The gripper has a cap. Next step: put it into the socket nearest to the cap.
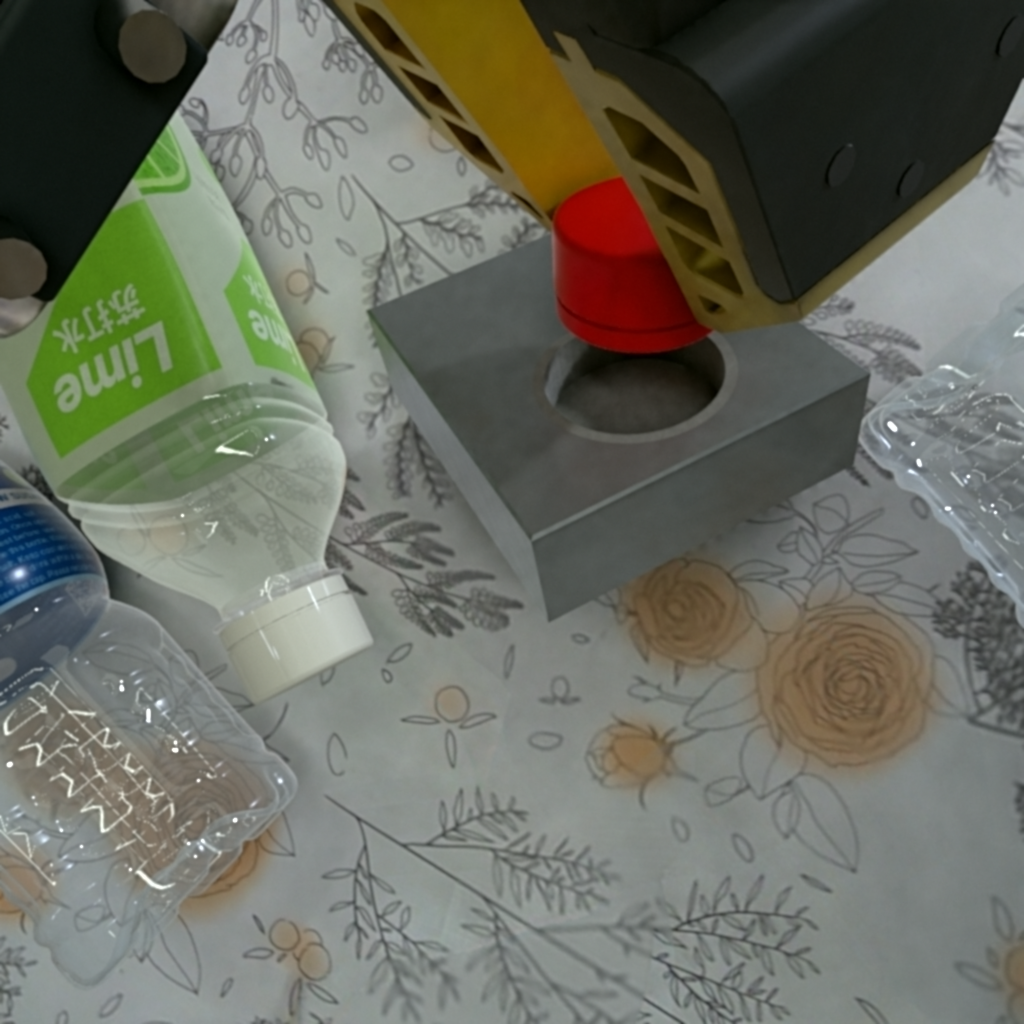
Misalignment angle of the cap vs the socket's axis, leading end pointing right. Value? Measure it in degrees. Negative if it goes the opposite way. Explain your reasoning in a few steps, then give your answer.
Leading end at x=641, y=302
10 mm back along its center line: x=643, y=250
If it were straight, that would be at x=639, y=251
The difference has a component of 4.0 px right
At about 6.17 px/mm, that's 4.0 / 6.17 = 0.6 mm
Its rear end leans asin(0.6 / 10) = 3° that way, so its leading end points left
So: -3
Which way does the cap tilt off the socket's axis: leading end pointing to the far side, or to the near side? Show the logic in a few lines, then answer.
If it were straight, the cap would be seen about 55° from end-on
It's seen about 57° from end-on
Its rear end leans 57 - 55 = 2° to the far side, so its leading end points to the near side
So: Near side
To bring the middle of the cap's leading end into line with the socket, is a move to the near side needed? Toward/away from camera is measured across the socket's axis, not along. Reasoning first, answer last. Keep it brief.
Leading end at x=641, y=302, socket at x=633, y=372
Gap along the axis ≈ 10.7 mm
Pushed straight in, it lands at x=644, y=351
Its miss has a component of 19.1 px to the far side
Scale that way ≈ 3.54 px/mm
Offset = 19.1 / 3.54 = 5.4 mm
So: Yes
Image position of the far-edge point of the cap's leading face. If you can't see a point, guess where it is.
x=638, y=258
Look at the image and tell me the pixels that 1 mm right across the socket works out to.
5.7
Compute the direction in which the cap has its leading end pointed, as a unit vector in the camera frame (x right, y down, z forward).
[0.09, 0.69, 0.71]
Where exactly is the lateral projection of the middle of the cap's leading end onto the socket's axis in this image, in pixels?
x=629, y=322
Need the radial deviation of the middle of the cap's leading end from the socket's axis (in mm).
5.9
